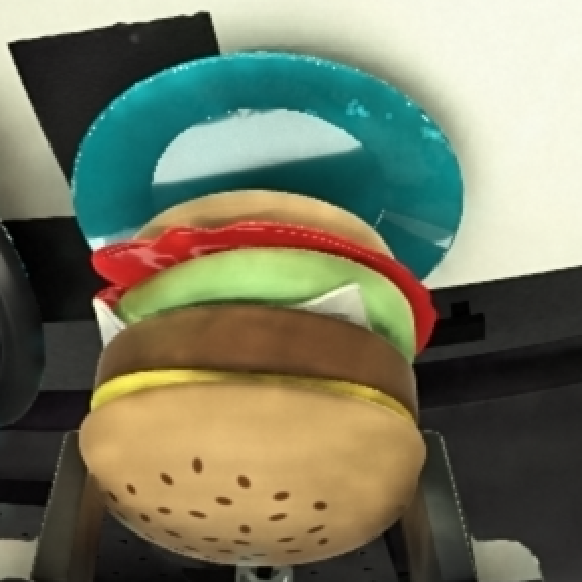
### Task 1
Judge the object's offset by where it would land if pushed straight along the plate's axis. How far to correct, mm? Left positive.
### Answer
-0.9 mm

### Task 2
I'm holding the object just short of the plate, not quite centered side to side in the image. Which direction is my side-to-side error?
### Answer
Leftward.

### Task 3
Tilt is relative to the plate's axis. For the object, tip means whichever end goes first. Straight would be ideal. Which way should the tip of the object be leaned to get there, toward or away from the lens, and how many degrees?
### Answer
Away from the lens, 5°

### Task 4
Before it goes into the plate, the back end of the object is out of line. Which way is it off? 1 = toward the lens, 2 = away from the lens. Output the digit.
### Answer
2
